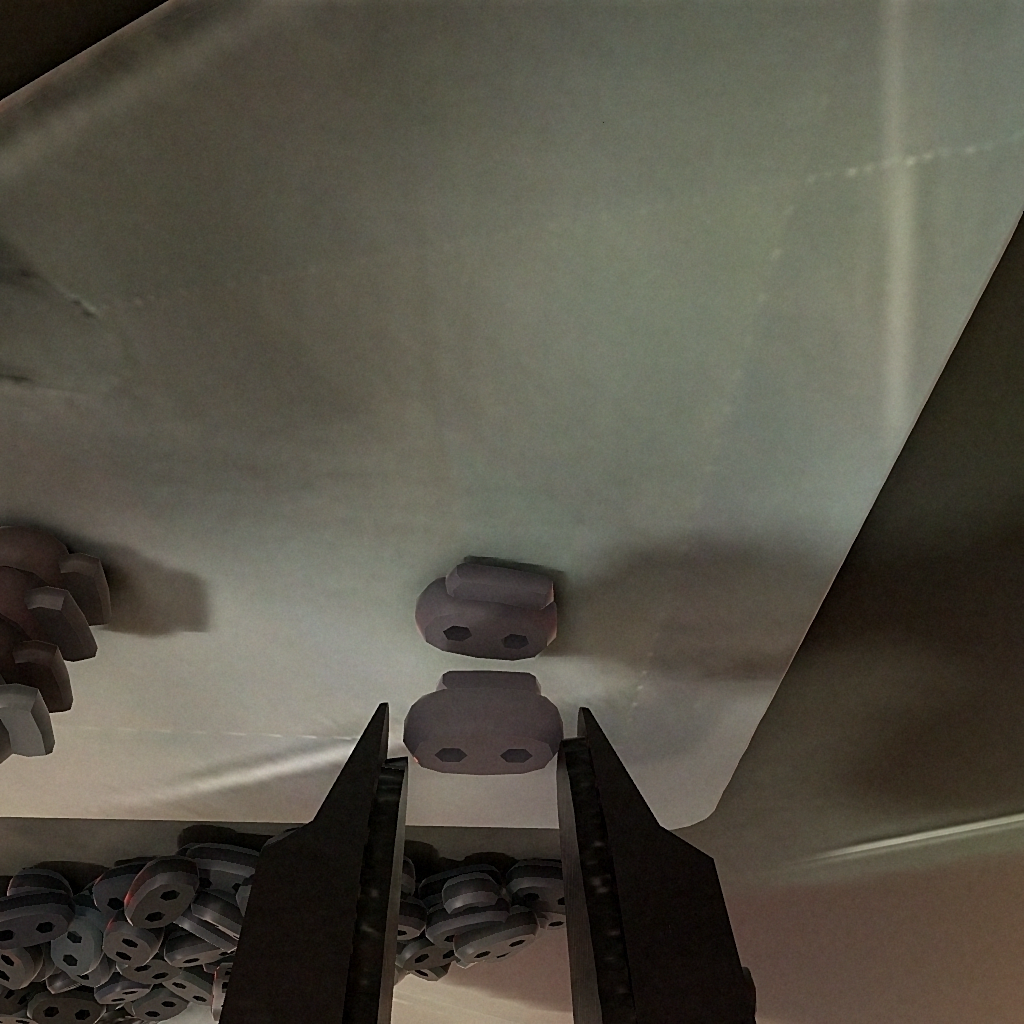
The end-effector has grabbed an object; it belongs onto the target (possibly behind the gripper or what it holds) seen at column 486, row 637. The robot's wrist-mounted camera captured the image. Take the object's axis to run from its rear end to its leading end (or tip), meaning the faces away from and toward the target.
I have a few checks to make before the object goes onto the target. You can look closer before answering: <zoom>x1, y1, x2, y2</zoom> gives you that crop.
<zoom>340, 550, 570, 780</zoom>
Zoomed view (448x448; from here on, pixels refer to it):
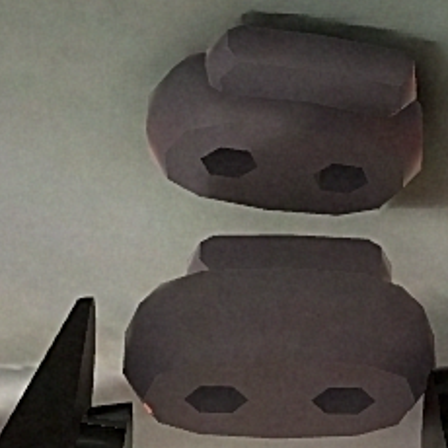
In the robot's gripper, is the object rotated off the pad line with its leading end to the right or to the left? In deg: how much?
0.0°
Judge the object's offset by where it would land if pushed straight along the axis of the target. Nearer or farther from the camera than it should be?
nearer
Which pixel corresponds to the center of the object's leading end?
x=280, y=310
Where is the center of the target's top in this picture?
x=285, y=170
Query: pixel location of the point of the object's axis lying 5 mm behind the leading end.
x=280, y=372
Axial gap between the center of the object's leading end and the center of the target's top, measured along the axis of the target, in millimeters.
13 mm
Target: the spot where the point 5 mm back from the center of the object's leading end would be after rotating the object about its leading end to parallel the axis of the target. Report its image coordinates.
x=279, y=372
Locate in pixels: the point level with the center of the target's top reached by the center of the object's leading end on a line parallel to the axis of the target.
x=282, y=156
